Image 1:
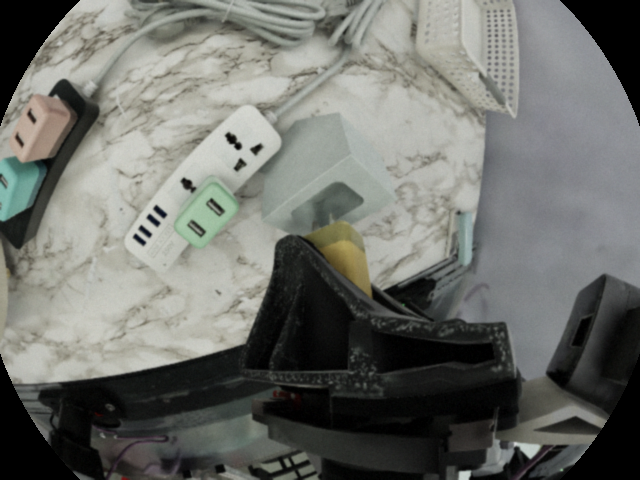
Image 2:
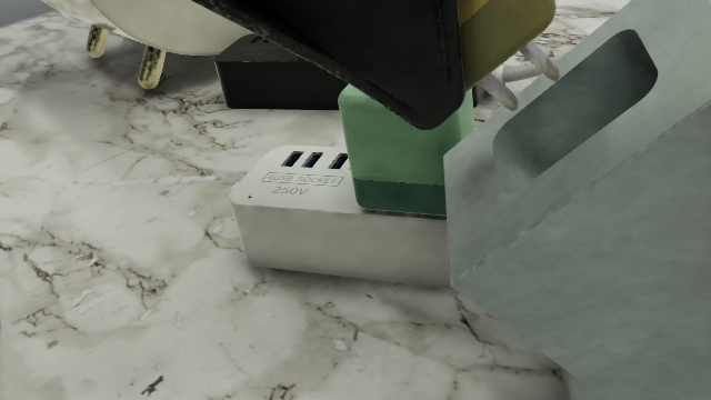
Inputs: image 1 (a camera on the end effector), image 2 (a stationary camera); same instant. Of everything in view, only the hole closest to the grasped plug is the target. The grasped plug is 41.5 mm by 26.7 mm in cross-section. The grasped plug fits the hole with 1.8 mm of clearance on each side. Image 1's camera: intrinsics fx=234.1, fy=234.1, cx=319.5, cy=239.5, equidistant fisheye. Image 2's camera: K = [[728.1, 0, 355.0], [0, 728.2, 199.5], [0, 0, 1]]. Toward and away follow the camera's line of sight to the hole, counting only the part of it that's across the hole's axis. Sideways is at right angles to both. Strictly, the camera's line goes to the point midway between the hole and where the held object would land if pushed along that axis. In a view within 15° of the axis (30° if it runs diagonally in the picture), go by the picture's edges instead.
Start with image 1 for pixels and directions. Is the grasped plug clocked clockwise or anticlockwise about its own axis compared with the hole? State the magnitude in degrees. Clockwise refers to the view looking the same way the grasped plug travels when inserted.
8° clockwise
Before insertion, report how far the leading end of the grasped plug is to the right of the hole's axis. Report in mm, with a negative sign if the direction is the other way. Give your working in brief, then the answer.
Leading end at (323, 217), hole at (326, 207)
Gap along the axis ≈ 8.3 mm
Pushed straight in, it lands at (322, 207)
Its miss has a component of 4.4 px to the left
Scale that way ≈ 1.51 px/mm
Offset = 4.4 / 1.51 = 2.9 mm
So: -2.9
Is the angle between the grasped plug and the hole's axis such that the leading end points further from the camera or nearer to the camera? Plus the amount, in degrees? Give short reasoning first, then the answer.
If it were straight, the grasped plug would be seen about 54° from end-on
It's seen about 53° from end-on
Its rear end leans 54 - 53 = 1° nearer to the camera, so its leading end points further from the camera
So: 1° further
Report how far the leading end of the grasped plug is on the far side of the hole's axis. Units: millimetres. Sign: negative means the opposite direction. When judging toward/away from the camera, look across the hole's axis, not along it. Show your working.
Image 1: leading end at (323, 217), hole at (326, 207)
Image 2: leading end at (536, 91), hole at (566, 112)
Let g be the gap along the axis, d the offset away from image 1's camera, and s the offset to the right in image 1
s ≈ -2.9 mm
In image 1 it looks 6.0 mm out along the axis: 0.78 g + 0.62 d + 0.01 s = 6.0
In image 2 it looks 8.6 mm out along the axis: 0.87 g - 0.3 d - 0.4 s = 8.6
Solving: g = 8.3 mm, d = -0.7 mm
So: -0.7
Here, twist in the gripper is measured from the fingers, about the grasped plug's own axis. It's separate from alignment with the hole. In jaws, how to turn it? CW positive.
-8°
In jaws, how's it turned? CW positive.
+8°
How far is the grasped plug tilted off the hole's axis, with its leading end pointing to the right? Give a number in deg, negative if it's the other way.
+1
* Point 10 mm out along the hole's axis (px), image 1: (328, 220)
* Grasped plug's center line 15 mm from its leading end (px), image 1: (325, 237)
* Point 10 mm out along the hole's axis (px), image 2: (539, 86)
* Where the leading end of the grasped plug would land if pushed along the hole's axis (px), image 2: (558, 111)
